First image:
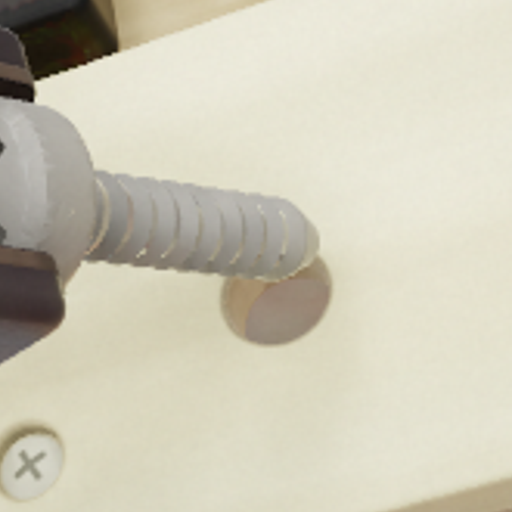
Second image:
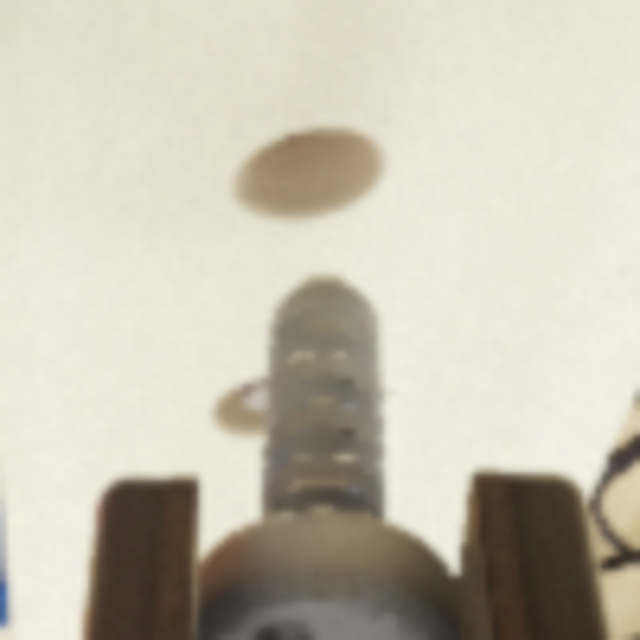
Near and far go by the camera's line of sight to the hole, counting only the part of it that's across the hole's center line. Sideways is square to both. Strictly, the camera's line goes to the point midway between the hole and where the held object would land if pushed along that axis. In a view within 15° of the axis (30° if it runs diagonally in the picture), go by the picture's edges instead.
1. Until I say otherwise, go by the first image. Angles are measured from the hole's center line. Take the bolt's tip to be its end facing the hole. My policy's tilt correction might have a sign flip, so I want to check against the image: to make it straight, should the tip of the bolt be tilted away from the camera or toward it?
The tip should be tilted toward the camera.
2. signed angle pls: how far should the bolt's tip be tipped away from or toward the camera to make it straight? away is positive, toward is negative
-6°
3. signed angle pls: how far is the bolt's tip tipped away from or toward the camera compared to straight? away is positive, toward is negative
+6°
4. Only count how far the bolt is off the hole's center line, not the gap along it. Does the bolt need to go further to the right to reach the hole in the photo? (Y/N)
N
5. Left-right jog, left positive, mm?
5 mm
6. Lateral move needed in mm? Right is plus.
-5 mm
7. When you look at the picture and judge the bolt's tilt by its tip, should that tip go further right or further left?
The tip should go further left.
